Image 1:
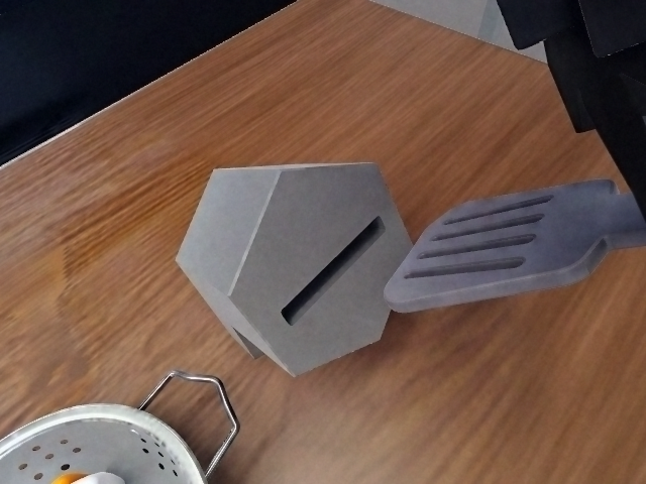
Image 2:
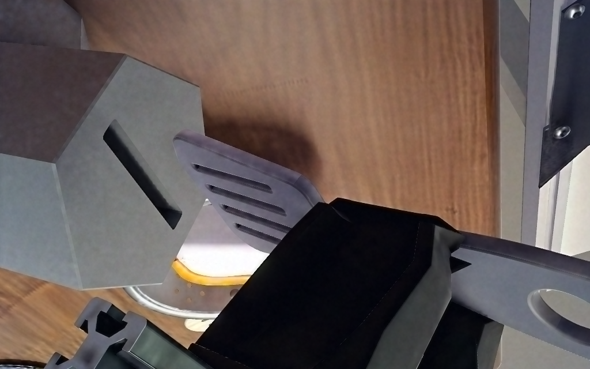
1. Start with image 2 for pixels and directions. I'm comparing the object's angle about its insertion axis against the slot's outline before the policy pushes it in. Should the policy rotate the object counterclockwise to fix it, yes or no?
Yes.
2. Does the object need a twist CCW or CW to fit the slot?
It needs a 4° twist CCW.
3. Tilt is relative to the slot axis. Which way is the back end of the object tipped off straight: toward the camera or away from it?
The back end is tipped toward the camera.
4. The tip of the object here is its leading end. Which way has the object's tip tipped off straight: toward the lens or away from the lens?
Away from the lens, by 17°.
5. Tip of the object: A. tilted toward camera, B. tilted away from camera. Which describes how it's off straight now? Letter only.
B
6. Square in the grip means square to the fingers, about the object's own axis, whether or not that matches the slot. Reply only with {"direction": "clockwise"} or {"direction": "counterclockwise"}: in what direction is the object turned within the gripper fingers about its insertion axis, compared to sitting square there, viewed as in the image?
{"direction": "clockwise"}
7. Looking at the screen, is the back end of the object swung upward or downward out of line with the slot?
downward
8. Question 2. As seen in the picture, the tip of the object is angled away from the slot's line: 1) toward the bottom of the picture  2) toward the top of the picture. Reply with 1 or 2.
2
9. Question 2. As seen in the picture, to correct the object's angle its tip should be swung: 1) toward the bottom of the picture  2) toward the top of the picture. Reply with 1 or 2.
1
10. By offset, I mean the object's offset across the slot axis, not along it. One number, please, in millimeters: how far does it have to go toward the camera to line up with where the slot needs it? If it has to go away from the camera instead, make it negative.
-8.5 mm
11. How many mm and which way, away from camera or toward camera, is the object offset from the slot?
8.5 mm toward the camera.
